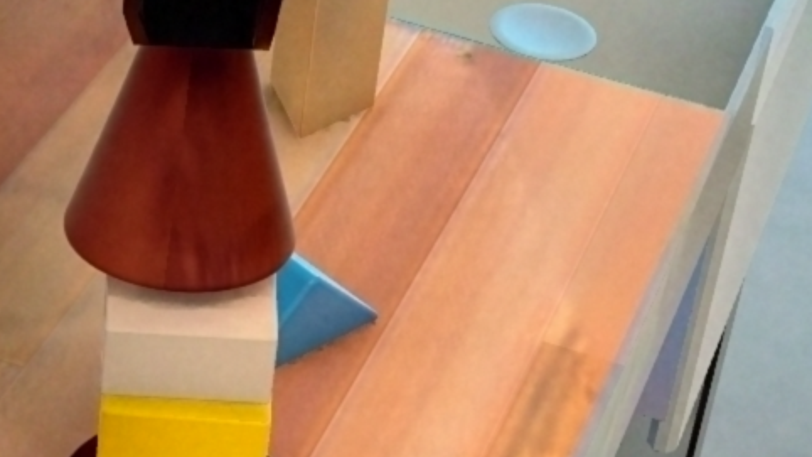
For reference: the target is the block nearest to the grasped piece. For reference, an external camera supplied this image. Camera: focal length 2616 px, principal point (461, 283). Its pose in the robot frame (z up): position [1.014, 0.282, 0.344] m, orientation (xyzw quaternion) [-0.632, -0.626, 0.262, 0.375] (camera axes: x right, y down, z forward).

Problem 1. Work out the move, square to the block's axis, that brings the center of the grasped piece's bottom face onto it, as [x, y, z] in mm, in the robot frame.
[9.5, 2.3, 0.0]

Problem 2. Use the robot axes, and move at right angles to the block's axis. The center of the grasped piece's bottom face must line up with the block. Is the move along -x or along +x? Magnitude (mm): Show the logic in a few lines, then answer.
Move right ≈ 2.8 mm, along [0.05, 1.00, 0.00]
Move farther from the camera ≈ -9.3 mm, along [-1.00, 0.05, 0.00]
x: 2.8 × 0.05 + -9.3 × -1.0 = 9.4 mm
Answer: 9.4 mm +x

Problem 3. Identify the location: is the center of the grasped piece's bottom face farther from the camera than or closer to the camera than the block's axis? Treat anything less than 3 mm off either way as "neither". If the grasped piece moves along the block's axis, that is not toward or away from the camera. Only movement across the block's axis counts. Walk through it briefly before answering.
Lower end at (179, 236), block at (192, 282)
Gap along the axis ≈ 2.4 mm
Pushed straight on, it lands at (178, 248)
Its miss has a component of 32.5 px farther from the camera
Scale that way ≈ 3.48 px/mm
Offset = 32.5 / 3.48 = 9.3 mm
Answer: Farther

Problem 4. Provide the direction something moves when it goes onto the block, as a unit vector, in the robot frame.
[0.00, 0.00, -1.00]

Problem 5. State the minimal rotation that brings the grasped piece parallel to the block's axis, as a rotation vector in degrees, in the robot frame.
[0, 6, 0]

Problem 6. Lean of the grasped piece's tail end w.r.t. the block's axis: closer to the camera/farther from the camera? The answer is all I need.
Farther

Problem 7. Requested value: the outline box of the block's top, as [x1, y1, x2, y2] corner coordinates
[103, 226, 279, 339]

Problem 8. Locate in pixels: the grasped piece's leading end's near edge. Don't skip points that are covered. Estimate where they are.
(173, 295)

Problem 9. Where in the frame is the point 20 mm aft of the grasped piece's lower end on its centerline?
(189, 132)

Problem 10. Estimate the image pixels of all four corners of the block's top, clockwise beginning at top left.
(108, 226), (275, 237), (279, 339), (103, 328)

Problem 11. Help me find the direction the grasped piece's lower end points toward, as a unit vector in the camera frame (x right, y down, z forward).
[-0.13, 0.86, 0.50]
